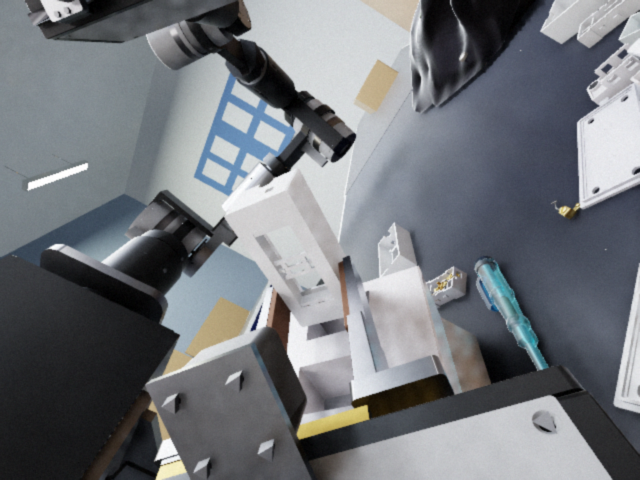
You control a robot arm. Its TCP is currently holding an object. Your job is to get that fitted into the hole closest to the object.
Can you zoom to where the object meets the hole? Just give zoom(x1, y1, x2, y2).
zoom(160, 130, 430, 400)
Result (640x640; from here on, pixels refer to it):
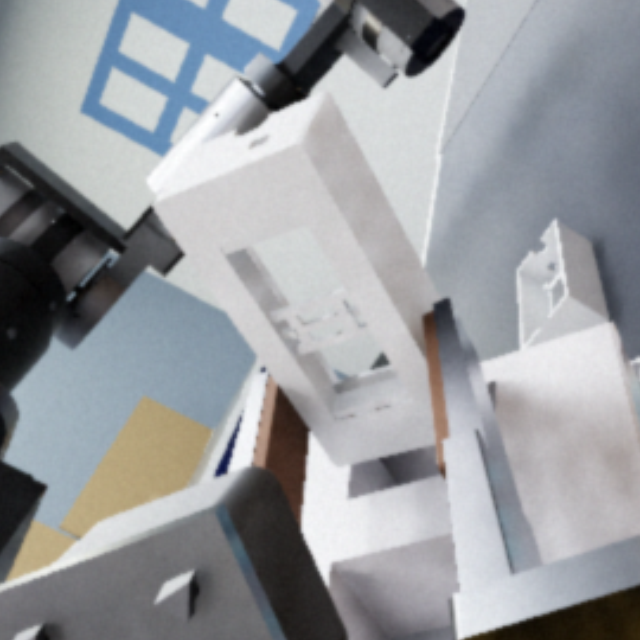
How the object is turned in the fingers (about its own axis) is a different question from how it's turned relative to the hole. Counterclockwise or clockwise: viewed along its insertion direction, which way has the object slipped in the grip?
It has slipped clockwise in the grip.
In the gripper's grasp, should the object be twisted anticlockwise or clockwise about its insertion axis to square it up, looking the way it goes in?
Anticlockwise
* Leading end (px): [406, 418]
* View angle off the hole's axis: 51 degrees
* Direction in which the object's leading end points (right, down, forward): [0.44, 0.78, 0.45]
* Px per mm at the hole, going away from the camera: 2.7
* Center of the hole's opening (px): [420, 439]
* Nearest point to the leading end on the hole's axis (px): [413, 428]
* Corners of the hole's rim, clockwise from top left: [355, 423], [496, 380], [500, 458], [341, 501]
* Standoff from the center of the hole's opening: 4 mm
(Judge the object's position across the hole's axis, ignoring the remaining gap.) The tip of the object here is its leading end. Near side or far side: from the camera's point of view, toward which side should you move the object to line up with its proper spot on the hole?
Near side
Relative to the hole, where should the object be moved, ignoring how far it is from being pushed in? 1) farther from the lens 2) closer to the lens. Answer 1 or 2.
2
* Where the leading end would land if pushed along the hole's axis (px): [413, 429]
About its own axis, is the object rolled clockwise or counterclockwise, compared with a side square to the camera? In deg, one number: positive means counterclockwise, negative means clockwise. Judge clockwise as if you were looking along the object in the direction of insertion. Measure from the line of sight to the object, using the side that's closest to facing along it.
-28
